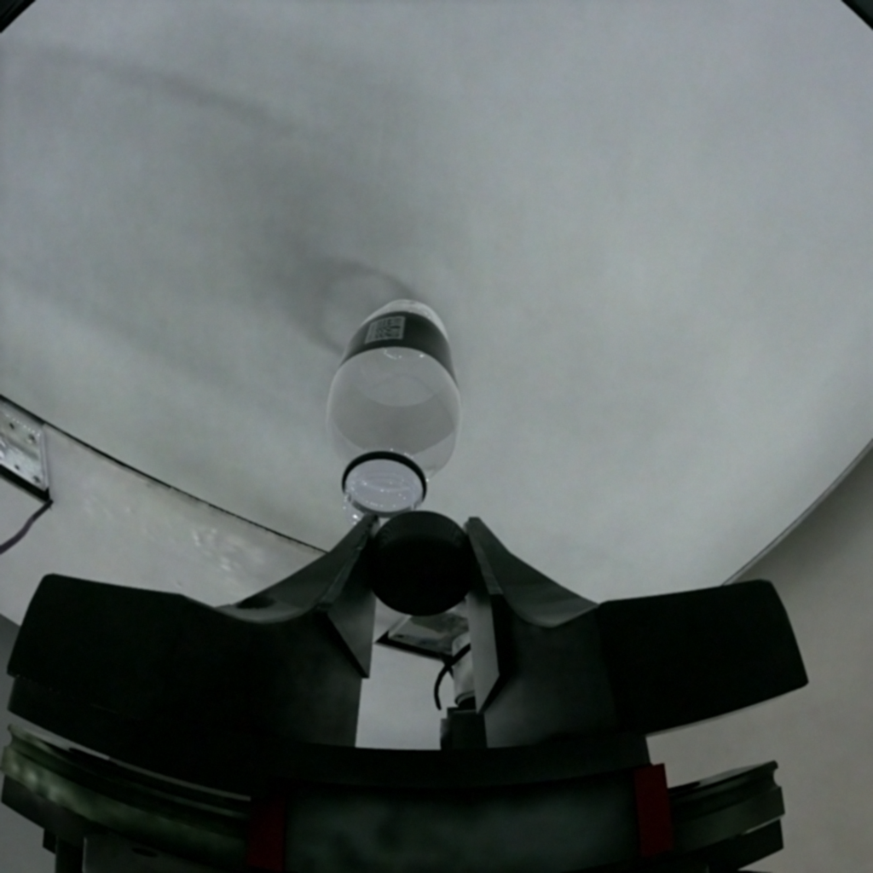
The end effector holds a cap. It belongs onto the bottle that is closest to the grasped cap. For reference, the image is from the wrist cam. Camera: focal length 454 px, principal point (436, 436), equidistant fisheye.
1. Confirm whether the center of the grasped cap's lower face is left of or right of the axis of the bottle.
right

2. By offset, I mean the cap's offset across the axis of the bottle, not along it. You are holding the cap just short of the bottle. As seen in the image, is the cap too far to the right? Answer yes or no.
Yes

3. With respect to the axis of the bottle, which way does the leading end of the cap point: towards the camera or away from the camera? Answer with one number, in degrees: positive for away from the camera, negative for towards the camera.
+15

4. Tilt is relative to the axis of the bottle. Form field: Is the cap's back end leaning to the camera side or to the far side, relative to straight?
The back end leans 15° to the camera side.

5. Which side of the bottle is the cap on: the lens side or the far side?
the lens side

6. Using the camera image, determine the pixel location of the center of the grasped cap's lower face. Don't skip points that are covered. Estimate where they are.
(421, 551)

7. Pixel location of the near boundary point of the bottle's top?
(381, 489)

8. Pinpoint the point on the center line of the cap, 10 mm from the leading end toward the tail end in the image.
(420, 572)

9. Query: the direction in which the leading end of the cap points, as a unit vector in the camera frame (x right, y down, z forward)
[-0.01, -0.36, 0.93]

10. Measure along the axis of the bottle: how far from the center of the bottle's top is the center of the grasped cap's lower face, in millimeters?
17 mm

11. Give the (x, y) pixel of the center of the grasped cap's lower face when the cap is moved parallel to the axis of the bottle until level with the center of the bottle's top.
(421, 513)
